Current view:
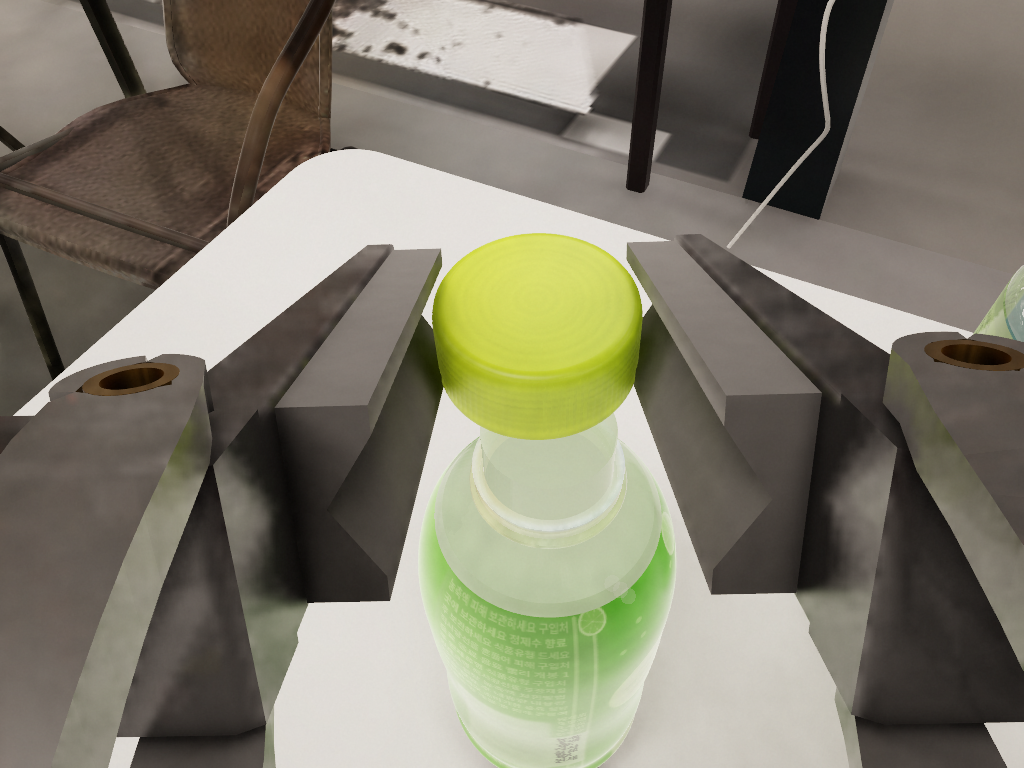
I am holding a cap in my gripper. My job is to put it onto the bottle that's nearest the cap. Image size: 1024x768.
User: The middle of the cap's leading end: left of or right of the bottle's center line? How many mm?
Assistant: 2 mm left
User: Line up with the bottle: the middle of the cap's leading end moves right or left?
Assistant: right
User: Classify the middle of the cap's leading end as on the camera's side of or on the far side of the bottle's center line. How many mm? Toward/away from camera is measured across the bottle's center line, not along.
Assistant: 5 mm to the camera's side
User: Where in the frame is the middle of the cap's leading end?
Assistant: (537, 357)
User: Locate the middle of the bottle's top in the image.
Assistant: (548, 428)
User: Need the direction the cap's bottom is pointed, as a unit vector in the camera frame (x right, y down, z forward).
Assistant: [0.04, 0.61, 0.79]
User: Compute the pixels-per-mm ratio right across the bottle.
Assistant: 5.4
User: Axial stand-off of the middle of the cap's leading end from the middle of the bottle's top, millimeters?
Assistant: 27 mm
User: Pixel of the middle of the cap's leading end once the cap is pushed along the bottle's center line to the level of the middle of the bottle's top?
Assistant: (538, 453)
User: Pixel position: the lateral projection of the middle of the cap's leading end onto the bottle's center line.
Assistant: (550, 331)
